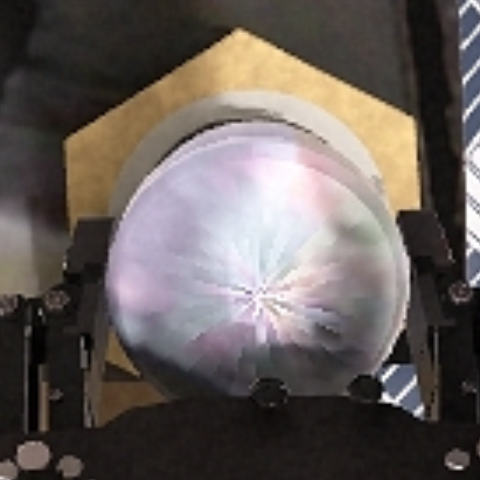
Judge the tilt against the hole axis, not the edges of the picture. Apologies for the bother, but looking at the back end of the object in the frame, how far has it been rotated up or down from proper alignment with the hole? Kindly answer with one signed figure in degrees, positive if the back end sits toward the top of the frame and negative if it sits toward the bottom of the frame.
-7°
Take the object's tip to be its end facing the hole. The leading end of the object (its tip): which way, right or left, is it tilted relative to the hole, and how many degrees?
Right, 10°
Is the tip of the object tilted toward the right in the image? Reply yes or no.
yes
